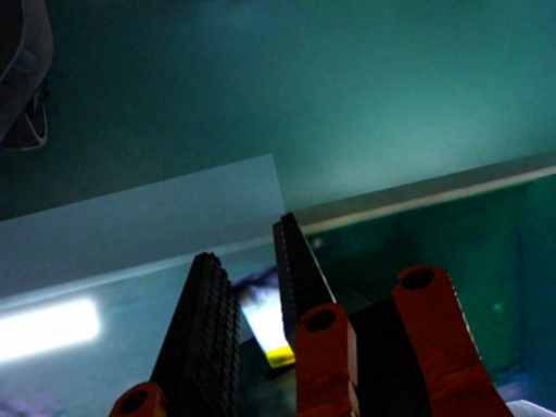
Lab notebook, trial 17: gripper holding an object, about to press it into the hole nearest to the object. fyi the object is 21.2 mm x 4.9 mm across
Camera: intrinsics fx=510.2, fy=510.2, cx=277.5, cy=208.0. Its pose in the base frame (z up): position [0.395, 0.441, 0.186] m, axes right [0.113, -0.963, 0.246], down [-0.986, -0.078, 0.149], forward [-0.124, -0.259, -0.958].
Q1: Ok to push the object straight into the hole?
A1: No. Tilt the object's back end 3.7 degrees towards the camera, pivoting on its leading end. Turn it 29.8 degrees counterclockwise, as seen from its back end. Move the object 2.5 mm left and 2.0 mm away from the camera. Then push it straight in.
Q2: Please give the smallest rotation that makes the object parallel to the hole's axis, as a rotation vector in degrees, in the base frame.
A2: [2, -3, -1]
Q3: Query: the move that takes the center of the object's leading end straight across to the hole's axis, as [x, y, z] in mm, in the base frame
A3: [-1.2, 2.0, -2.2]
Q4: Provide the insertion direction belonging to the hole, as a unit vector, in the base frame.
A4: [-0.86, -0.51, 0.00]
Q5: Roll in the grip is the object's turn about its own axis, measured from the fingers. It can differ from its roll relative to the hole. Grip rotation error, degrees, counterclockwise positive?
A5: -14.3°
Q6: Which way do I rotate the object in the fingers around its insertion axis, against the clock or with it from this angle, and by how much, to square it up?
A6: Against the clock, 14.3°
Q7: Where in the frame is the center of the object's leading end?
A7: (301,359)
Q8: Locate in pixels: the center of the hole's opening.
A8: (294,362)
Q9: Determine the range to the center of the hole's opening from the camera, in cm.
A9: 17.7 cm
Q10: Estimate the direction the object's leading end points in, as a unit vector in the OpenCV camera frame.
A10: [0.43, 0.89, 0.18]
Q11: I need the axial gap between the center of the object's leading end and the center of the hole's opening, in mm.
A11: 1.2 mm
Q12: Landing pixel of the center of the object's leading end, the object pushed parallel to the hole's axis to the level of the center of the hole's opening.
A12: (302,362)
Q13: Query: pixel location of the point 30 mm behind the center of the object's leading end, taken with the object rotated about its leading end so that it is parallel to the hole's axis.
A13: (264,281)
